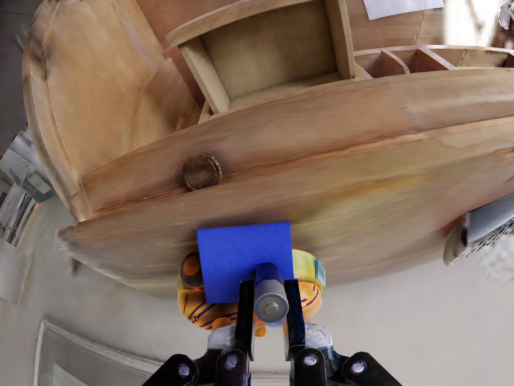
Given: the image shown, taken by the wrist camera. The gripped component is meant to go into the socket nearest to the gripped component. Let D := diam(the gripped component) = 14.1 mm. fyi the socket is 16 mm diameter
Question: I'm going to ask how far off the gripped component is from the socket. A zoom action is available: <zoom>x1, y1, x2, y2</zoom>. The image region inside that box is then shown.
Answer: <zoom>200, 230, 300, 330</zoom>
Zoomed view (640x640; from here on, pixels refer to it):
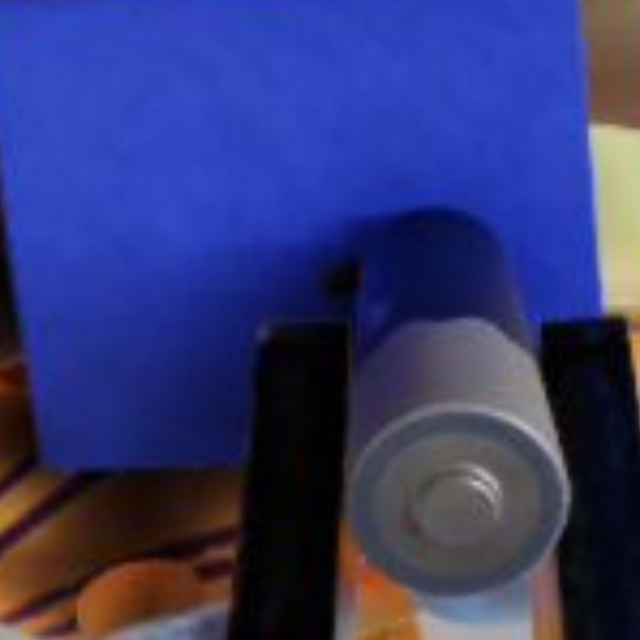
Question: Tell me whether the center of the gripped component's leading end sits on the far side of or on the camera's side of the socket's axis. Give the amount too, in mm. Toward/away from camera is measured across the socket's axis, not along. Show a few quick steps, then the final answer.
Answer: Leading end at (435, 276), socket at (440, 314)
Gap along the axis ≈ 2.0 mm
Pushed straight in, it lands at (434, 269)
Its miss has a component of 45.3 px towards the camera
Scale that way ≈ 9.73 px/mm
Offset = 45.3 / 9.73 = 4.7 mm
Answer: Camera's side, 4.7 mm
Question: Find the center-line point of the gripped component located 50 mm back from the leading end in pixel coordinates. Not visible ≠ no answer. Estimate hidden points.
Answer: (456, 511)
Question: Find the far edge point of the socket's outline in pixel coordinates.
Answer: (445, 390)
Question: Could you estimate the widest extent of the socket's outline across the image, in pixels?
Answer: 168 px
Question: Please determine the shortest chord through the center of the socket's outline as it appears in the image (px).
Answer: 153 px
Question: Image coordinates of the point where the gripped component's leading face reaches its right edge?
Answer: (510, 270)
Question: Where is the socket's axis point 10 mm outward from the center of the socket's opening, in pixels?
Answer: (443, 352)
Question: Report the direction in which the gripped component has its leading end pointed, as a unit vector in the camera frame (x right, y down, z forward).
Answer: [0.02, 0.05, 1.00]
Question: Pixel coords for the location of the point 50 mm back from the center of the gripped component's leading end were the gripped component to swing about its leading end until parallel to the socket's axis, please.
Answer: (451, 523)
